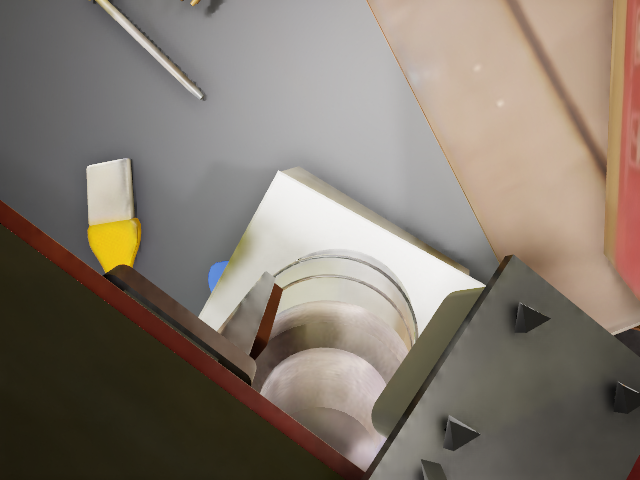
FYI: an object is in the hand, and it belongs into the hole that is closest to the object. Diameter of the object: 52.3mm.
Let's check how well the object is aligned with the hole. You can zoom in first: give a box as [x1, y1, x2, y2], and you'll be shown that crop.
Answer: [140, 140, 480, 480]
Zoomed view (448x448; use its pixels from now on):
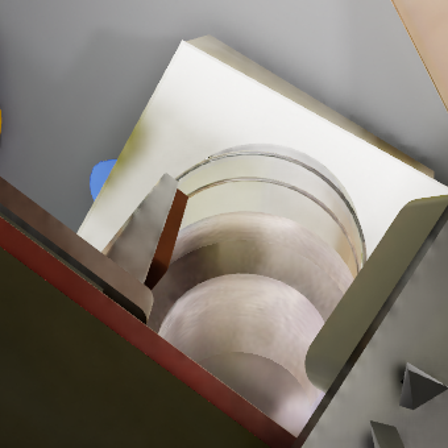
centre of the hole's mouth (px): [259, 246]
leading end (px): [251, 260]
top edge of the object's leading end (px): [251, 149]
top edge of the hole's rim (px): [259, 143]
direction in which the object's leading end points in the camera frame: [0.05, -0.22, 0.97]
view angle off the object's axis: 21.3°
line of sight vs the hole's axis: 13.5°
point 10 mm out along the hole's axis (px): [262, 255]
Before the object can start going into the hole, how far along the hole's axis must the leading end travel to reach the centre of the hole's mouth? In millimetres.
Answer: Unclear when looking along the axis: probably 4 to 27 mm. A side view would settle it.
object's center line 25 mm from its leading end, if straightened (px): [261, 289]
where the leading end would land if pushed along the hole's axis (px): [244, 238]
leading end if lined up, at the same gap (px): [268, 269]
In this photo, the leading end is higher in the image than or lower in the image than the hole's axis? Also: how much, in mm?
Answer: 2.2 mm higher
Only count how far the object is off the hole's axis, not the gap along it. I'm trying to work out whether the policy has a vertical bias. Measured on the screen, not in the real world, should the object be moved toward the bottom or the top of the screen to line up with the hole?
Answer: Bottom
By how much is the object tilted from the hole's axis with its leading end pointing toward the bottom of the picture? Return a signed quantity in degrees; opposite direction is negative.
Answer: -7.8
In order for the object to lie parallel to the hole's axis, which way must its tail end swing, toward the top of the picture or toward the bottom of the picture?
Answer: up
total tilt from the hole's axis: 10.0°
